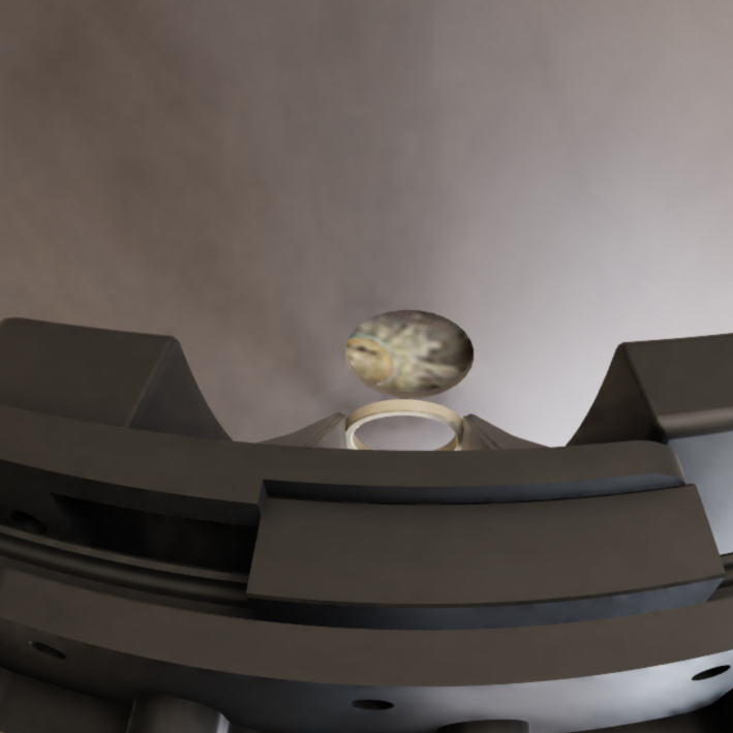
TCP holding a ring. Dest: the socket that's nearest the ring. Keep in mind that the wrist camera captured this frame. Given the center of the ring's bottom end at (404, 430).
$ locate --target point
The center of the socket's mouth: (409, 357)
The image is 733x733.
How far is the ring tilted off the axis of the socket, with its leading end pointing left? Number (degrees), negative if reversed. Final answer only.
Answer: 1
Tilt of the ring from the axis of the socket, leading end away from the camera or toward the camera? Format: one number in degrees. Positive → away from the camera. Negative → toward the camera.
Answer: -8
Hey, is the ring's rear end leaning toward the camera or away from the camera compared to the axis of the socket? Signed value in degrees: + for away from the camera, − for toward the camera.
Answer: 8
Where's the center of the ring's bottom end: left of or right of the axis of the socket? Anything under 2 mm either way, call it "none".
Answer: none
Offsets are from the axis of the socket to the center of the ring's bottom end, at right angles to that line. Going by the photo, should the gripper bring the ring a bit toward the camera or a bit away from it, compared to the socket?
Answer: A bit toward the camera, 20 mm.
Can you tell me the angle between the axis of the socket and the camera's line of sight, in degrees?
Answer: 46 degrees
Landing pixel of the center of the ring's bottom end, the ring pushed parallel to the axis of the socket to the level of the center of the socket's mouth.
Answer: (405, 409)
